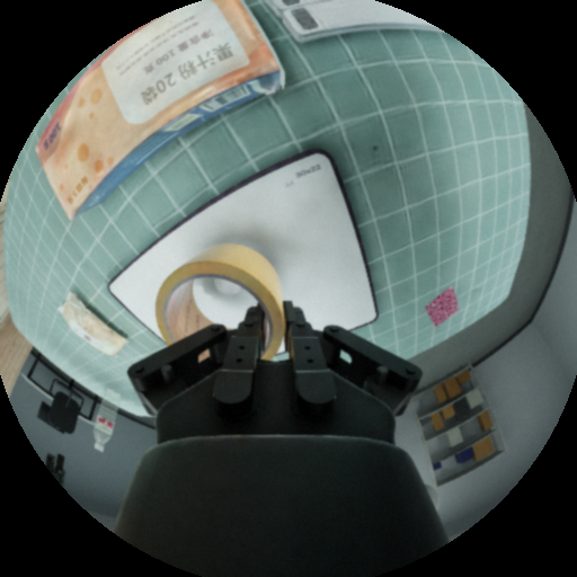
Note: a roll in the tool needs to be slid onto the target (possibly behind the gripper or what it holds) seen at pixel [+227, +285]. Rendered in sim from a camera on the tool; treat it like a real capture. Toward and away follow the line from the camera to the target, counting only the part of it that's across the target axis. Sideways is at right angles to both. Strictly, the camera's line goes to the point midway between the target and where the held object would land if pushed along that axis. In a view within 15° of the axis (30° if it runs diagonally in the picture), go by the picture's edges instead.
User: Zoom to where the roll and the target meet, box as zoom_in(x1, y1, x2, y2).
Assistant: zoom_in(150, 230, 310, 390)
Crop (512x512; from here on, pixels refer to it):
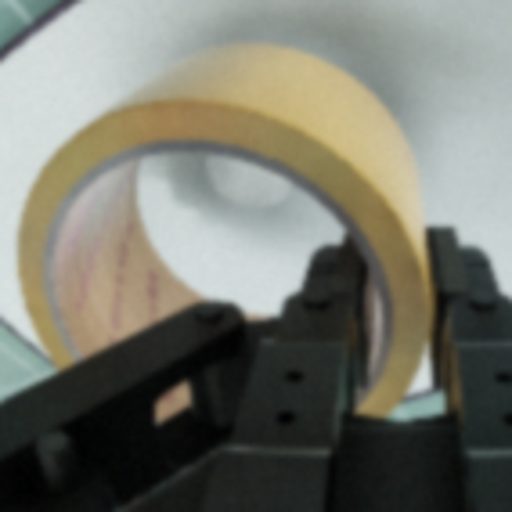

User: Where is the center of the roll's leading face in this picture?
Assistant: (257, 206)

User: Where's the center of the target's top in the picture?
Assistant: (249, 177)

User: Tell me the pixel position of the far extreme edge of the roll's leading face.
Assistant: (225, 332)

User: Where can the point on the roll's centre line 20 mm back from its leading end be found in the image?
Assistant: (243, 239)

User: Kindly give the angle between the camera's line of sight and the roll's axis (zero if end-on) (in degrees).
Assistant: 28 degrees

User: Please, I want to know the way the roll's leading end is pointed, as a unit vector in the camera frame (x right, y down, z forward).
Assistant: [-0.06, -0.39, 0.92]

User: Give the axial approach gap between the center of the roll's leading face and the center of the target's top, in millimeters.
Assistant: 14.4 mm

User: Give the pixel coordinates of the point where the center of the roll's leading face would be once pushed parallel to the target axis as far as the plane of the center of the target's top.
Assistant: (264, 175)

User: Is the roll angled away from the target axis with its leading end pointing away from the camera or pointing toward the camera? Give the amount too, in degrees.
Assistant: Away, 15 degrees

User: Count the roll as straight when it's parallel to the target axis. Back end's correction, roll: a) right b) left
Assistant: a

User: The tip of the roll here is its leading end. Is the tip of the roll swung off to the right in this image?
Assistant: Yes.
